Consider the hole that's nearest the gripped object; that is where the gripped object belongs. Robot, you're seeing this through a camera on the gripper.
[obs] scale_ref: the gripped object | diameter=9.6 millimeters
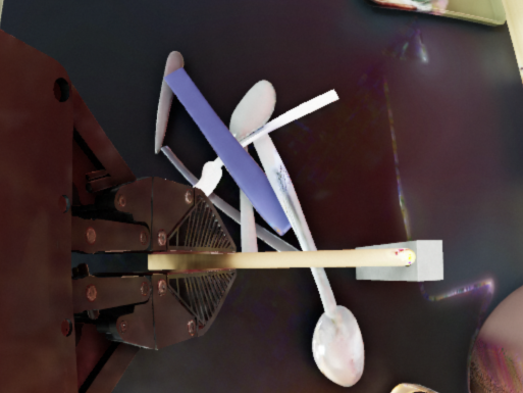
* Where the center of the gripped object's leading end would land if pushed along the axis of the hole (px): (414, 256)
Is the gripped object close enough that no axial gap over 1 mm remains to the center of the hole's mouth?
Yes
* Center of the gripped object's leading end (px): (414, 256)
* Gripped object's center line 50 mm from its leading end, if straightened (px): (329, 258)
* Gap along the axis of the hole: 0.2 mm
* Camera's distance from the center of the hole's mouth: 24.4 cm
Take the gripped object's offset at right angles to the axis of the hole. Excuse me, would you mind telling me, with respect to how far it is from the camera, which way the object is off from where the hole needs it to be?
Too near the camera
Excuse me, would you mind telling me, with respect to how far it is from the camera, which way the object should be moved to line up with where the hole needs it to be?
Farther from the camera
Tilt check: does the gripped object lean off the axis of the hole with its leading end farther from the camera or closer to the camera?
Closer
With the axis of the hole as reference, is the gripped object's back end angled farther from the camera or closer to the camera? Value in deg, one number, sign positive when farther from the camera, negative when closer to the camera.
3
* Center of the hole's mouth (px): (407, 257)
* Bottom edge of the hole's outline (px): (407, 267)
